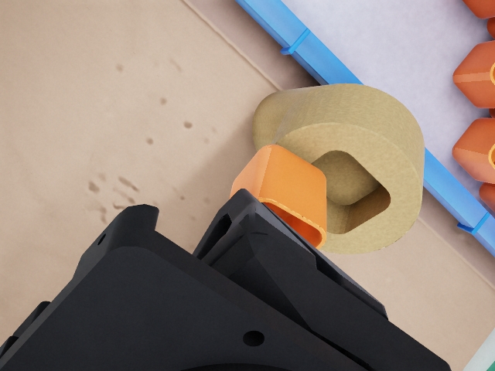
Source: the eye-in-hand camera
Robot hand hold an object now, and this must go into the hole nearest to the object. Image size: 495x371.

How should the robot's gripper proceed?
Tilt the object's back end 9 deg left, pivoting on its leading end. Roll it 9 deg clockwise, as seen from its back end. Shift the object 24.2 mm right. Then push it straight in.
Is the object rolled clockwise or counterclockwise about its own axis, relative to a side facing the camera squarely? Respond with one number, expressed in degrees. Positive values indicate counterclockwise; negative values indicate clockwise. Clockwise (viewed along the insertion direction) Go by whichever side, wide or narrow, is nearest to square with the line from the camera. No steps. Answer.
-29
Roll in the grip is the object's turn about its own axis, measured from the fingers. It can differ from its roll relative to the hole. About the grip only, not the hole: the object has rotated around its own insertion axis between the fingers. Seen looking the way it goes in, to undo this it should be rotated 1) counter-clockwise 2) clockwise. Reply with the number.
2
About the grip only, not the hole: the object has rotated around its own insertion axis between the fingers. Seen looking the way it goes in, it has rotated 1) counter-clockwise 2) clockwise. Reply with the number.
1
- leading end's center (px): [279, 181]
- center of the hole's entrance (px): [337, 194]
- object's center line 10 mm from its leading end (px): [277, 196]
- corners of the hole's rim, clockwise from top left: [278, 187], [338, 143], [399, 201], [335, 239]
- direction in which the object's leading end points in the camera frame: [0.12, -0.61, 0.78]
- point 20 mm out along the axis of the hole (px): [329, 225]
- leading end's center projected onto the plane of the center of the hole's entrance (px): [281, 176]
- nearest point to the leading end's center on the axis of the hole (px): [335, 199]
